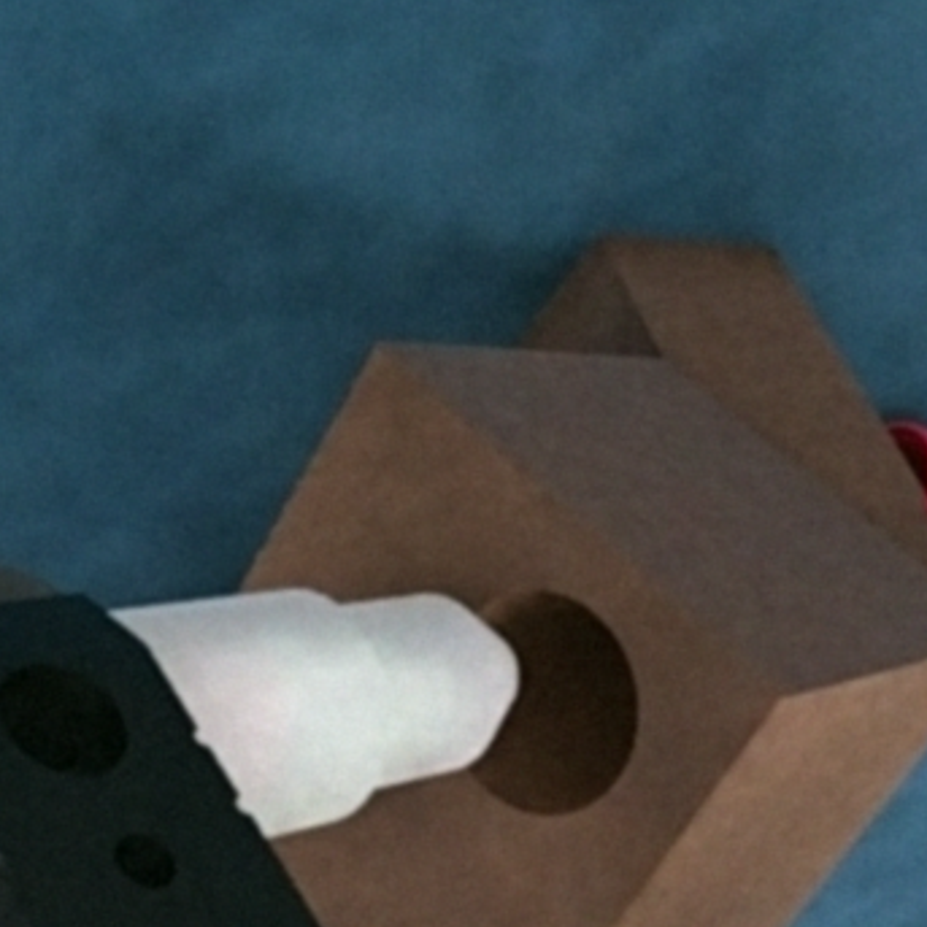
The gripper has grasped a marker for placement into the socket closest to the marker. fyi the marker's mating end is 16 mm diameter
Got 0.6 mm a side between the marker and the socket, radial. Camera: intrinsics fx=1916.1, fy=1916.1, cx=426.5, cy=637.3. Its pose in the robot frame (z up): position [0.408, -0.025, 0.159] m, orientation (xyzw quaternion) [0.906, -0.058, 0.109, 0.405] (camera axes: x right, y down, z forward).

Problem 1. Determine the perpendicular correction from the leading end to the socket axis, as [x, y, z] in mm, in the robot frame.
[1.9, -0.5, 3.5]
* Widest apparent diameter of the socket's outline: 228 px
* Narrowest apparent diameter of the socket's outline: 190 px
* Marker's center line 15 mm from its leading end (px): (347, 699)
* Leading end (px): (487, 672)
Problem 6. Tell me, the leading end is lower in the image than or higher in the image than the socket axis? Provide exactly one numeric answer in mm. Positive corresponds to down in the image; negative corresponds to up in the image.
-3.0
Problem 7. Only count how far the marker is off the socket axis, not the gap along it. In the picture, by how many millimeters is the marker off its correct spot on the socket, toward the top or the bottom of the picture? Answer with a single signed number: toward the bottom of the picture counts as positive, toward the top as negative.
-3.0 mm
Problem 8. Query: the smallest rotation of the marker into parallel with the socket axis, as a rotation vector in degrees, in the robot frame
[0, 5, -6]
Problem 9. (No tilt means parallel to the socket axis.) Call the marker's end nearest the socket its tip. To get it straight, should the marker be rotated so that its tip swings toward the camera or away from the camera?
Away from the camera
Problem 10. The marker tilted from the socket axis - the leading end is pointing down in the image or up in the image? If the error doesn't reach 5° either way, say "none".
none
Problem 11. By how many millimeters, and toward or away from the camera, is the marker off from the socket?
2.7 mm away from the camera.
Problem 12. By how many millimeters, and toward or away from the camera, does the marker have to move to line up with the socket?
2.7 mm toward the camera.
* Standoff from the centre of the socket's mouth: 2.1 mm
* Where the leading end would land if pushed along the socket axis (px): (502, 669)
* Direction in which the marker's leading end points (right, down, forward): [0.67, -0.11, 0.73]
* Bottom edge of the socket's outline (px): (561, 815)
